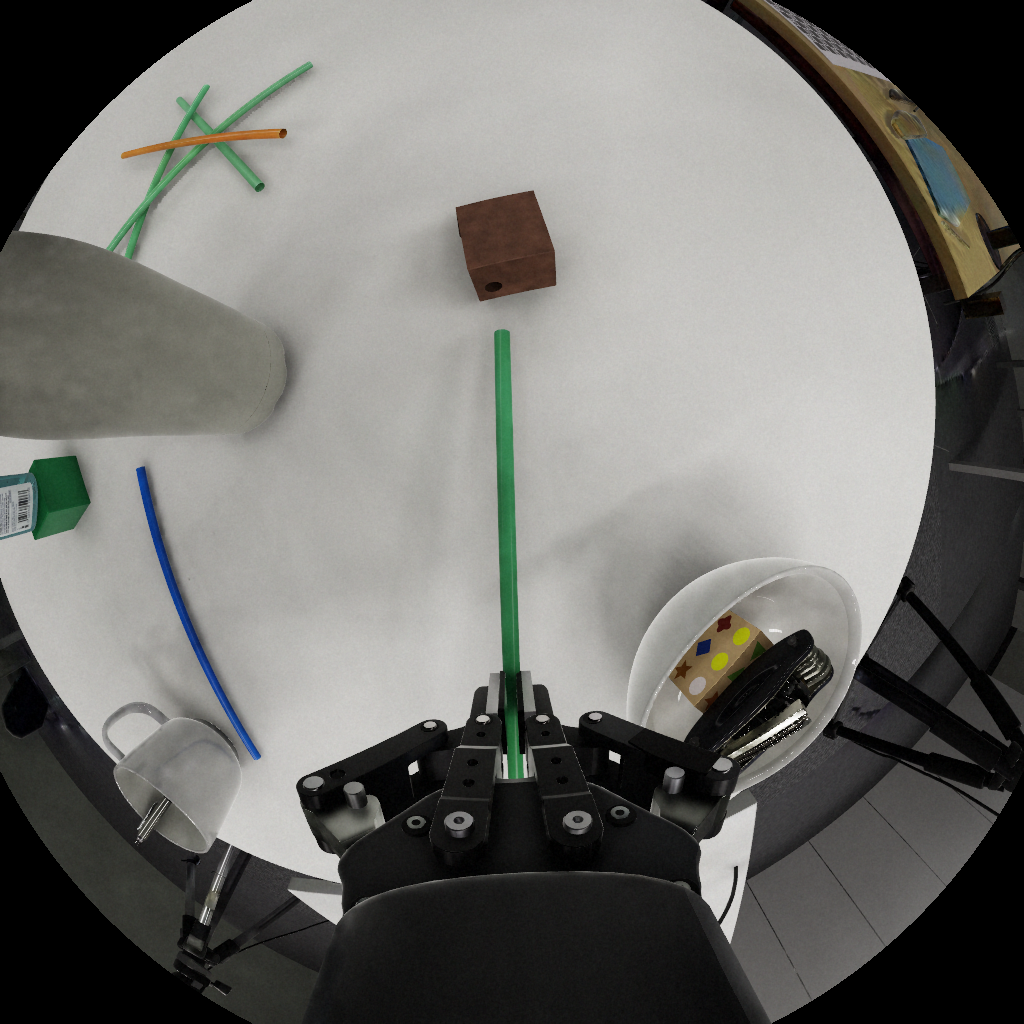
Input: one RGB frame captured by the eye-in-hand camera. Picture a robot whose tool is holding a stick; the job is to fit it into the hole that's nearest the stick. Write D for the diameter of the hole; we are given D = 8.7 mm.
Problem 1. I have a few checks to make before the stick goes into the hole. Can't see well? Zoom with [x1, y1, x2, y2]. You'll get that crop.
[430, 250, 560, 380]
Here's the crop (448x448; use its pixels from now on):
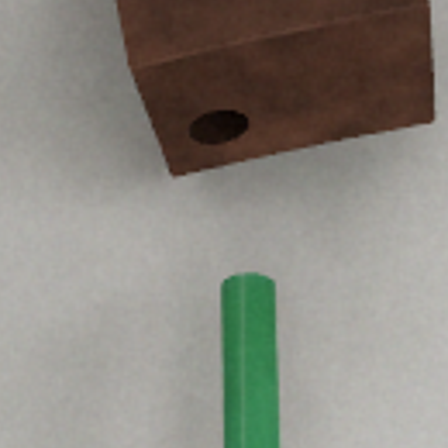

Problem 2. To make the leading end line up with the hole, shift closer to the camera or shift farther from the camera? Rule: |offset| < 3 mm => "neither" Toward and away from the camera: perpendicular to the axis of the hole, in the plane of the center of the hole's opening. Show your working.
Leading end at (248, 286), hole at (218, 127)
Gap along the axis ≈ 24.1 mm
Pushed straight in, it lands at (219, 152)
Its miss has a component of 24.8 px farther from the camera
Scale that way ≈ 3.8 px/mm
Offset = 24.8 / 3.8 = 6.5 mm
Answer: closer

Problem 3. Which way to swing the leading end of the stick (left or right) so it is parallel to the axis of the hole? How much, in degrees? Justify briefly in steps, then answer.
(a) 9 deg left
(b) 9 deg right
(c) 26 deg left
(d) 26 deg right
Leading end at (248, 286)
20 mm back along its center line: (251, 412)
If it were straight, that would be at (274, 409)
The difference has a component of 22.7 px left
At about 7.37 px/mm, that's 22.7 / 7.37 = 3.1 mm
Its back end leans asin(3.1 / 20) = 9° that way, so its leading end points right
Answer: a
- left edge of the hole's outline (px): (188, 133)
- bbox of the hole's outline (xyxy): [188, 109, 249, 144]
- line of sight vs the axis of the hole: 54 deg
